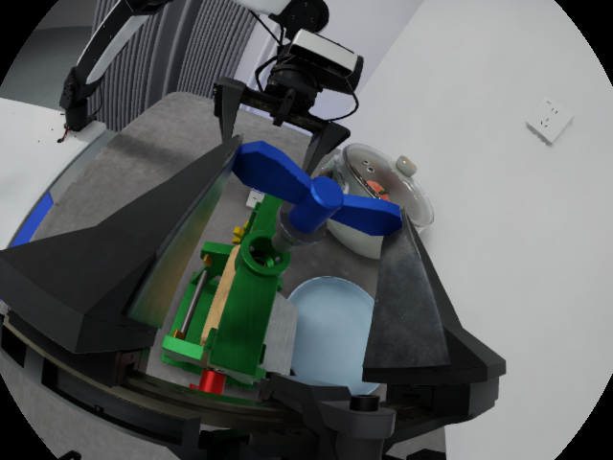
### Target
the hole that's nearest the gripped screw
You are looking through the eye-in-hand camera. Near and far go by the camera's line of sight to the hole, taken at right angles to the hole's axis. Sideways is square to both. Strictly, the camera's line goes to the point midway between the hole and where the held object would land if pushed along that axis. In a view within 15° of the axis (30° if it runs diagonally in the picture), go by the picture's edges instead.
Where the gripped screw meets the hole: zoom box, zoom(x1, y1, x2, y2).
zoom(210, 180, 320, 290)
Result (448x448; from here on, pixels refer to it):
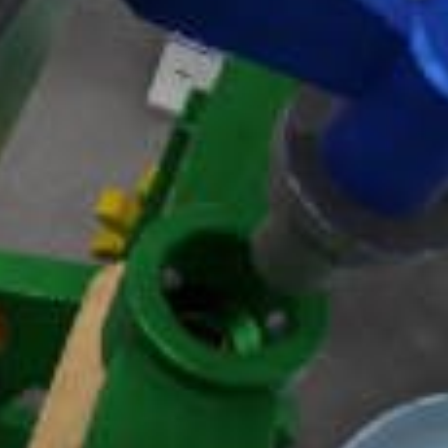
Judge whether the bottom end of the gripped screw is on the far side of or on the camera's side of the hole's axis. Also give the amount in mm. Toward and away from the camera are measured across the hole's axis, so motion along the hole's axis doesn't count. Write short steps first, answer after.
Leading end at (289, 259), hole at (231, 287)
Gap along the axis ≈ 7.7 mm
Pushed straight in, it lands at (270, 289)
Its miss has a component of 19.3 px away from the camera
Scale that way ≈ 5.55 px/mm
Offset = 19.3 / 5.55 = 3.5 mm
=> Far side, 3.5 mm
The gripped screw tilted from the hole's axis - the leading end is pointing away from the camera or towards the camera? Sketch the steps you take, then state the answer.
If it were straight, the gripped screw would be seen about 41° from end-on
It's seen about 31° from end-on
Its rear end leans 41 - 31 = 10° towards the camera, so its leading end points away from the camera
=> Away
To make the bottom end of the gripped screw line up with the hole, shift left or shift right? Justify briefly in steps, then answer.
Leading end at (289, 259), hole at (231, 287)
Gap along the axis ≈ 7.7 mm
Pushed straight in, it lands at (270, 289)
Its miss has a component of 33.2 px right
Scale that way ≈ 7.12 px/mm
Offset = 33.2 / 7.12 = 4.7 mm
=> Left
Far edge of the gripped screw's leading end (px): (309, 227)
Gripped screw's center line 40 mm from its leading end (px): (424, 110)
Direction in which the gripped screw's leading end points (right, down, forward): [-0.43, 0.43, 0.79]
